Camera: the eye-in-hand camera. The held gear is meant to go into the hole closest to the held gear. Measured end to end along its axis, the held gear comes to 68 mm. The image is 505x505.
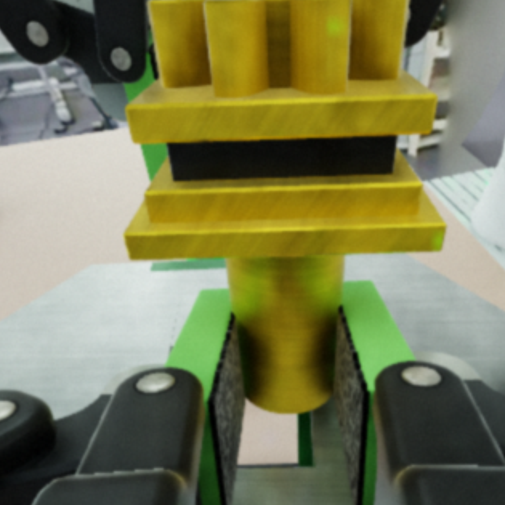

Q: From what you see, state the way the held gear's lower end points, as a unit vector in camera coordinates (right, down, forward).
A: [0.03, 0.76, 0.65]
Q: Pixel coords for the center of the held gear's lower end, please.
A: [288, 379]
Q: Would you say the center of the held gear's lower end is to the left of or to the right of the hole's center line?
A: Right
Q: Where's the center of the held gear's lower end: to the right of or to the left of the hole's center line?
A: Right
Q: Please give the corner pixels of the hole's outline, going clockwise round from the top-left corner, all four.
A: [171, 346], [307, 342], [314, 466], [145, 470]
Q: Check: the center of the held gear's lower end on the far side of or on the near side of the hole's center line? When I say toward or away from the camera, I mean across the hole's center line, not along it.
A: Near side
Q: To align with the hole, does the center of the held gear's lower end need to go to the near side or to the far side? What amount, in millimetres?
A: 2.0 mm to the far side
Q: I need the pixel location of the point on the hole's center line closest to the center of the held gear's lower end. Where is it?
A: [230, 380]
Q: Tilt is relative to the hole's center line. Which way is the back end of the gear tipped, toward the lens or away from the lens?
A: Away from the lens
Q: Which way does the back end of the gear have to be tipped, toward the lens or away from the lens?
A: Toward the lens
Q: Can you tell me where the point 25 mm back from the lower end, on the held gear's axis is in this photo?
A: [285, 282]
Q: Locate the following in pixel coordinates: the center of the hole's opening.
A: [234, 399]
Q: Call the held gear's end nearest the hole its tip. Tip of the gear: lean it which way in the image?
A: Right
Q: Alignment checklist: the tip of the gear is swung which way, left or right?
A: left
